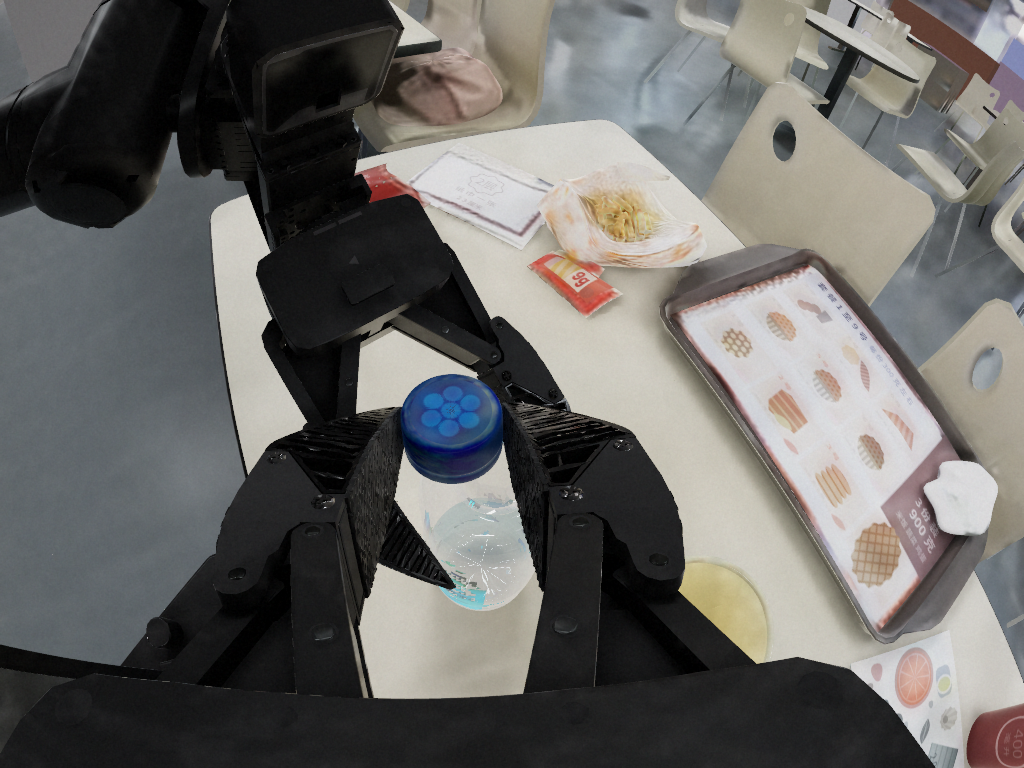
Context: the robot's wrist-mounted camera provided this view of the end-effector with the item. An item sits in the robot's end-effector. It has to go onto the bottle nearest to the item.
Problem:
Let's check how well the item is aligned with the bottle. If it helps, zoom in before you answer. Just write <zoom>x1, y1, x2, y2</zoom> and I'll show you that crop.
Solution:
<zoom>340, 330, 610, 600</zoom>
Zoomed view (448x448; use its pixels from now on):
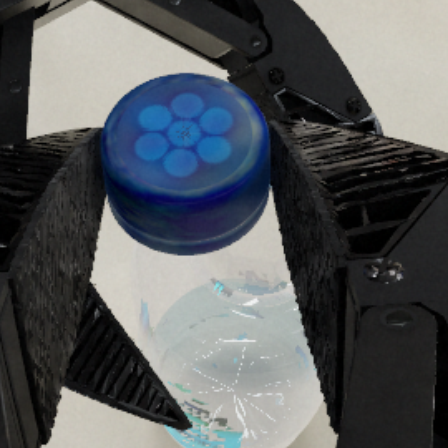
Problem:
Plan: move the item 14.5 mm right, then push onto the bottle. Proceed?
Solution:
No. Swing the item's rear end 9° closer to the camera, pivoting on its lower end. Then make that move, and slide it straight on.
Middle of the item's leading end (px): (188, 185)
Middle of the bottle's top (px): (260, 209)
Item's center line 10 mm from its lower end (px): (185, 155)
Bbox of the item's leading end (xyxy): [107, 121, 269, 257]
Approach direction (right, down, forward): [-0.08, 0.52, 0.85]
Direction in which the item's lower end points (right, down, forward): [-0.05, 0.65, 0.76]
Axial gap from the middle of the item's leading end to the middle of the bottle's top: 10.9 mm
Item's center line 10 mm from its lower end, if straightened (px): (187, 162)
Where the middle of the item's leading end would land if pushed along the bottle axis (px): (189, 208)
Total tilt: 9°
